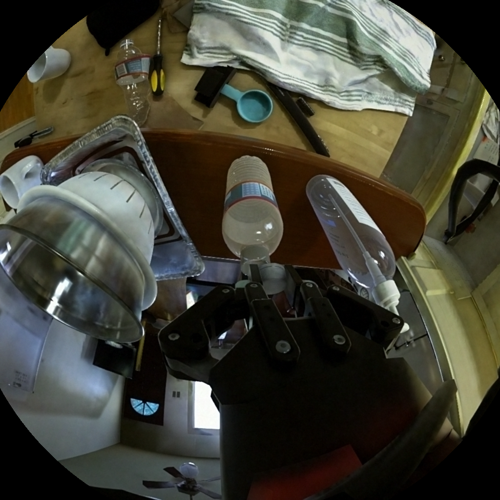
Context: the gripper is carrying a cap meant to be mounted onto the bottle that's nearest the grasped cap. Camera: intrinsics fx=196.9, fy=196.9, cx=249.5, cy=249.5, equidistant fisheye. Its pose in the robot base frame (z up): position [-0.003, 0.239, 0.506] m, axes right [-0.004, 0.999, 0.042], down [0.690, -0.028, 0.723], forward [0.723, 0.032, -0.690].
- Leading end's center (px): (270, 272)
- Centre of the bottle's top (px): (255, 267)
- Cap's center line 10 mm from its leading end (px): (271, 281)
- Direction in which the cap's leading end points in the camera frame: [-0.06, -0.71, 0.70]
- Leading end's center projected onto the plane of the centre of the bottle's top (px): (269, 270)

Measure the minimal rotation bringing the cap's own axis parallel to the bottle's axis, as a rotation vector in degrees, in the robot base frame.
[1, 1, 0]

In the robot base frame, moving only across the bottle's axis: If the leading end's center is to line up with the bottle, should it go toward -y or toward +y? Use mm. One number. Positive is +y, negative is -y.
-12.5

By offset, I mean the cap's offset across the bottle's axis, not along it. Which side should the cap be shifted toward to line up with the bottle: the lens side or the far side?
the lens side

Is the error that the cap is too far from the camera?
Yes

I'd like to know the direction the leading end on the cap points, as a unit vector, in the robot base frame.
[0.01, -0.02, -1.00]

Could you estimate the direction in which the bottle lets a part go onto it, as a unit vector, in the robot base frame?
[0.00, 0.00, -1.00]
